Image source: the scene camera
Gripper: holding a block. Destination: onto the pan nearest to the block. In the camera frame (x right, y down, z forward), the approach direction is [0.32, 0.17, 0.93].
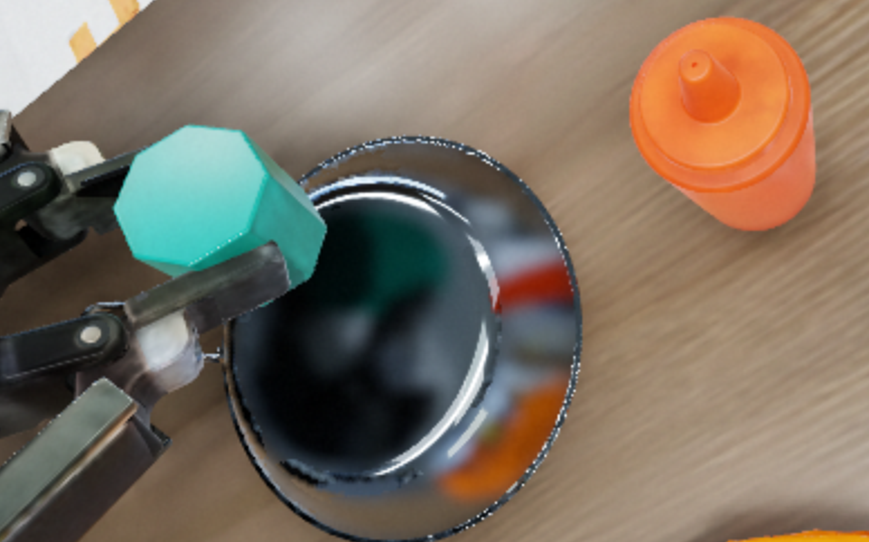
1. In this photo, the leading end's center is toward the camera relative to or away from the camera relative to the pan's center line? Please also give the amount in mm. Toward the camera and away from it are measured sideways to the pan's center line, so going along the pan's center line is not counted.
23.0 mm away
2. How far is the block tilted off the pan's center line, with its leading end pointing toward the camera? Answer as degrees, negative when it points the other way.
-11
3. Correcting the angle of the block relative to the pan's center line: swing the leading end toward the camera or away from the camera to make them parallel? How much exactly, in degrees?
11 deg toward
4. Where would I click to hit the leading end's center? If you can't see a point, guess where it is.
(261, 243)
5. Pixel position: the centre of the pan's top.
(348, 329)
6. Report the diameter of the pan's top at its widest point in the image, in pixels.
297
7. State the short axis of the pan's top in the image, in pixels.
251
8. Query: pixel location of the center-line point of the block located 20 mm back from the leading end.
(229, 220)
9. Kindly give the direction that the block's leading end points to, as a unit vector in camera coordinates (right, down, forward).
[0.10, 0.34, 0.93]
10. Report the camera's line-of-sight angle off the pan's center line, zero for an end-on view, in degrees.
33
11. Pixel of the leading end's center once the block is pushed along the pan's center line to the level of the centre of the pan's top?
(300, 252)
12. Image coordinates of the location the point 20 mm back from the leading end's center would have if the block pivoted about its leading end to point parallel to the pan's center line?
(213, 232)
